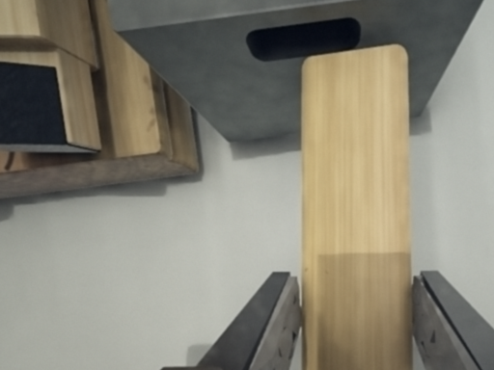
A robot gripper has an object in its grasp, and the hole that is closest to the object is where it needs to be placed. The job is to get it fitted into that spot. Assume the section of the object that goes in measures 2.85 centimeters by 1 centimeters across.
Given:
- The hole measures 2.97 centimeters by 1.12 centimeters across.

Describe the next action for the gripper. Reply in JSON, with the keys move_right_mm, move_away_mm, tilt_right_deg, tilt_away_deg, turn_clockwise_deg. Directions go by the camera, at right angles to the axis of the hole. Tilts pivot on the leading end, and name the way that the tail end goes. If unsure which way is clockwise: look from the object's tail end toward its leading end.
{"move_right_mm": -12.4, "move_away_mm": -3.0, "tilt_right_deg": 7, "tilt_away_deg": 5, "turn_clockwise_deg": 10}

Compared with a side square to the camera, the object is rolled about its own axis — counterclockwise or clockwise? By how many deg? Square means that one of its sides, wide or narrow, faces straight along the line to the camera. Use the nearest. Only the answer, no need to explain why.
8° counterclockwise

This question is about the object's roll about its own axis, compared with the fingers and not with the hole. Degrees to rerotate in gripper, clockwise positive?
+10°

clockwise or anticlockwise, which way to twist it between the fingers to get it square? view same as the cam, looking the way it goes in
clockwise

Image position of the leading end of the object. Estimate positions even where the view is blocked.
(354, 62)

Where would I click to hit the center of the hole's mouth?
(304, 41)

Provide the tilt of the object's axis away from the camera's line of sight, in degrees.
51

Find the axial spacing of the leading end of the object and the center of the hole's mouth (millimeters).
5

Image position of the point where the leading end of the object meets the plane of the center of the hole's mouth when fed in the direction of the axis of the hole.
(351, 42)
